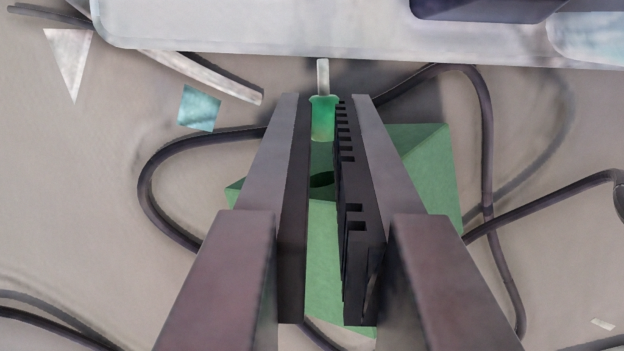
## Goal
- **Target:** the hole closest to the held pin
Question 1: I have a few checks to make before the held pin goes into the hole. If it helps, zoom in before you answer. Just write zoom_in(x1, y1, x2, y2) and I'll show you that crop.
zoom_in(250, 60, 430, 240)
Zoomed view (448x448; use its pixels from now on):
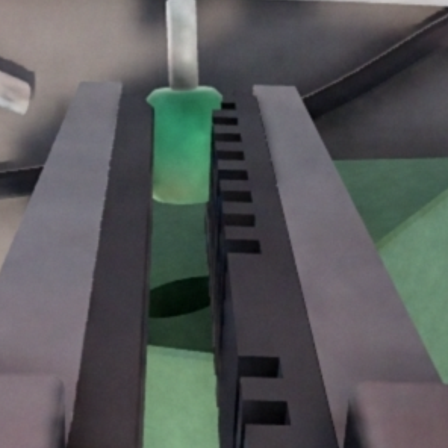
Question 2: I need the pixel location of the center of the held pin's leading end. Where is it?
[187, 196]
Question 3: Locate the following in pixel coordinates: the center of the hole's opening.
[181, 296]
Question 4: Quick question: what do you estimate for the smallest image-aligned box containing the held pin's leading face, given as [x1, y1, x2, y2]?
[146, 188, 227, 205]
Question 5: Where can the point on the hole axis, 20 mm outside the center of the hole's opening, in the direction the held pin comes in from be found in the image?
[124, 69]
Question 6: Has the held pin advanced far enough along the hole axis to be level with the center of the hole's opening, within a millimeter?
no
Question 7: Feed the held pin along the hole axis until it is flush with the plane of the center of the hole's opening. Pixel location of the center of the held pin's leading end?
[206, 278]
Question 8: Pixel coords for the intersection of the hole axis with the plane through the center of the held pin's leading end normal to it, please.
[160, 212]
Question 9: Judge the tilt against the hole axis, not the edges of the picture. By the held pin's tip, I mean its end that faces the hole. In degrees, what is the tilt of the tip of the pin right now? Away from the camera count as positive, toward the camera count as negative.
-3°
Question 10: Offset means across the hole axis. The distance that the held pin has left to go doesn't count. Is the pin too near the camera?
No
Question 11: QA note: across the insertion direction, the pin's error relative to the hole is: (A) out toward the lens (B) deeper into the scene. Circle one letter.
B
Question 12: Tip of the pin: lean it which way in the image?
Right
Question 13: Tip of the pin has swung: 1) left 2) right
1
